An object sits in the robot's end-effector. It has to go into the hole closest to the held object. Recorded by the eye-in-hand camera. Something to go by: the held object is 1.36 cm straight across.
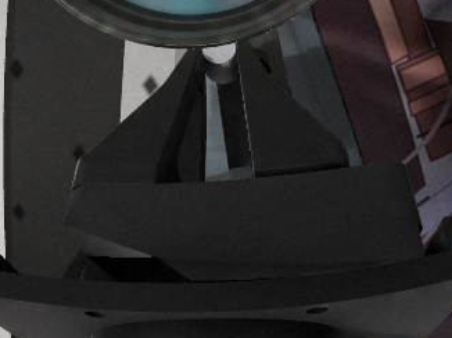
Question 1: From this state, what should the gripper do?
Shift the object 10 mm right and 5 mm away from the camera. Then slide it straight in.
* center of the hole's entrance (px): (251, 65)
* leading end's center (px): (223, 66)
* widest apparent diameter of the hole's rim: 40 px
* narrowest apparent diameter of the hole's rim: 35 px
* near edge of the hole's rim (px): (254, 83)
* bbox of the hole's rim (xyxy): [231, 47, 271, 83]
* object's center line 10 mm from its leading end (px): (220, 54)
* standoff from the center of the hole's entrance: 14 mm
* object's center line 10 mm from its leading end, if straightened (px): (221, 54)
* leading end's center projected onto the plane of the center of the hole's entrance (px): (226, 81)
